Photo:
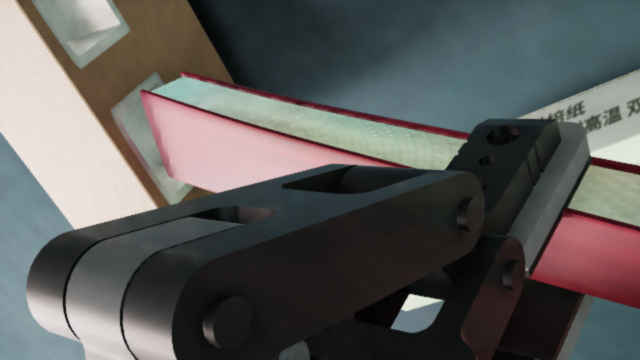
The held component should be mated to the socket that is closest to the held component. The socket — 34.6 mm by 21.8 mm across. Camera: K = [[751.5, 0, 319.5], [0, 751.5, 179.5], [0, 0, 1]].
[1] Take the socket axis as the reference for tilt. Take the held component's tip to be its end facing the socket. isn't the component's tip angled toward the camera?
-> no
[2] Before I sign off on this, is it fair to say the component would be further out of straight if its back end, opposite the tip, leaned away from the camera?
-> No
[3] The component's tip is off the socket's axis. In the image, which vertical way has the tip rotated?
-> Up
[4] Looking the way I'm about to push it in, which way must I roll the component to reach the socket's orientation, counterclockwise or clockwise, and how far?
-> Counterclockwise, 11°.
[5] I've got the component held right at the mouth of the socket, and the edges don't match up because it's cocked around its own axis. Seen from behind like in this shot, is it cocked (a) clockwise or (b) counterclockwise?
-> a
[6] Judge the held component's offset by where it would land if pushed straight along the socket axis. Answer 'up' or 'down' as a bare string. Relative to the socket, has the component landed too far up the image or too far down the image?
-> up
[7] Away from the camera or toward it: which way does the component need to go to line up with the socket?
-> toward
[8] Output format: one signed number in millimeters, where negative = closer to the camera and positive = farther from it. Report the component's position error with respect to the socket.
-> 1.1
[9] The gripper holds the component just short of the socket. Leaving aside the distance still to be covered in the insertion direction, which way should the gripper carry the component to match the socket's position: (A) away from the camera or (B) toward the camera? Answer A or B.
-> B
